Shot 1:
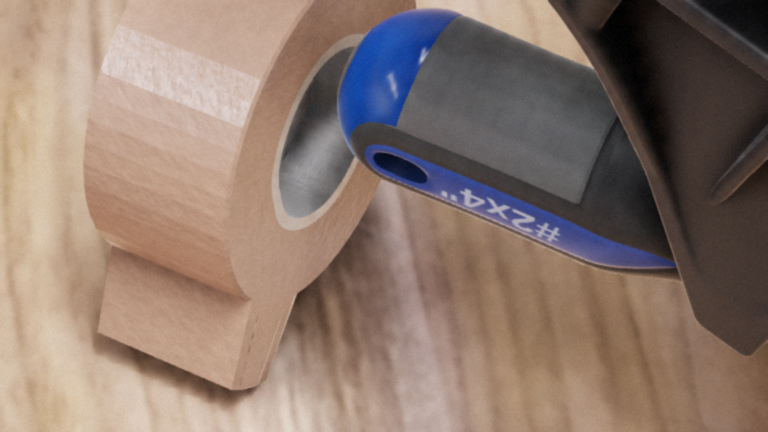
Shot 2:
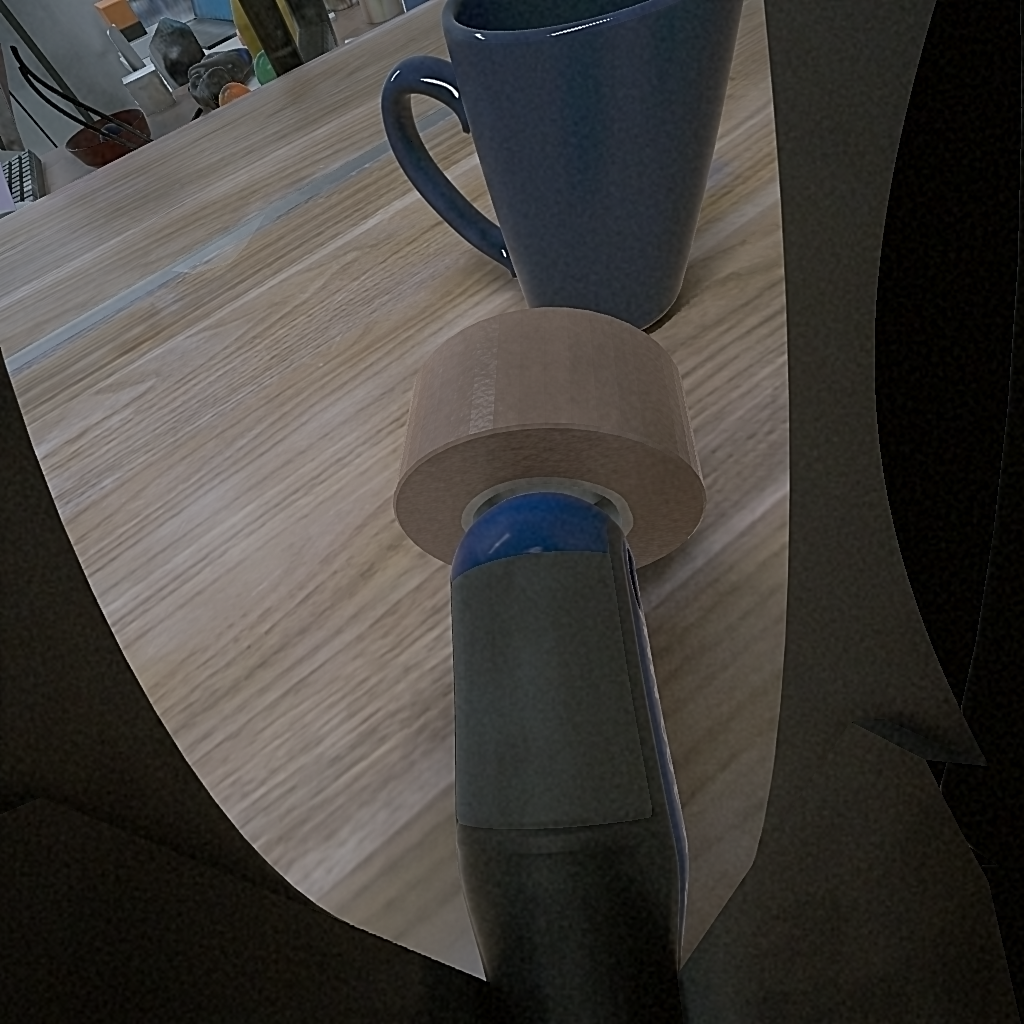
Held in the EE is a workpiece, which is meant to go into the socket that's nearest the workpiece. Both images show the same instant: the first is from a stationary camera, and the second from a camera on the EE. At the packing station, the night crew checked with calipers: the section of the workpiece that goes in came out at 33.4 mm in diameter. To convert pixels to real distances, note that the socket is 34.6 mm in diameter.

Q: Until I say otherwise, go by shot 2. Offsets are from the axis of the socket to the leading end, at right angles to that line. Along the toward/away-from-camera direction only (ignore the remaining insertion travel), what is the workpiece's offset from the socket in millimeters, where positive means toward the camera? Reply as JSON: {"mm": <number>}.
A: {"mm": 17.8}
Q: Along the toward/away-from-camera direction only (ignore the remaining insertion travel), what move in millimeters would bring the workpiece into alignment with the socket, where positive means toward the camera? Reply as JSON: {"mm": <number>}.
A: {"mm": -17.8}
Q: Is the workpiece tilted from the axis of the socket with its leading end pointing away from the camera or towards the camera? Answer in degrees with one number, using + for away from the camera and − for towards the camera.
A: -6
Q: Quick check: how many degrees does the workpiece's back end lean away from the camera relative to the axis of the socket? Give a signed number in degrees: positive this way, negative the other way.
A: 6
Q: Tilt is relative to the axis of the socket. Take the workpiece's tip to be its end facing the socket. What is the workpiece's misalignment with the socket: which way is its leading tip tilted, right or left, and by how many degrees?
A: Left, 6 degrees
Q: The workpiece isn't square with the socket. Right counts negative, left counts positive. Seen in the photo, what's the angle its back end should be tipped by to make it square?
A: 6°
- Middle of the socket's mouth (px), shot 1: (326, 132)
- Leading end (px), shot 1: (351, 67)
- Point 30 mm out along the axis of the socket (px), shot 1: (464, 186)
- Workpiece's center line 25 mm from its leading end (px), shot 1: (472, 118)
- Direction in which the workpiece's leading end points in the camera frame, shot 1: [-0.89, -0.38, 0.23]
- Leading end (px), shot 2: (534, 504)
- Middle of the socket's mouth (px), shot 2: (546, 525)
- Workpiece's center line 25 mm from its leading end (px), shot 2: (548, 631)
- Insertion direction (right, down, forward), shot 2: [0.03, -0.86, 0.51]
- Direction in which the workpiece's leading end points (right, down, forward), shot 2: [-0.07, -0.90, 0.42]
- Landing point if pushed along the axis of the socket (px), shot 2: (534, 482)
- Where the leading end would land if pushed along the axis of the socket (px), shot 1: (327, 58)
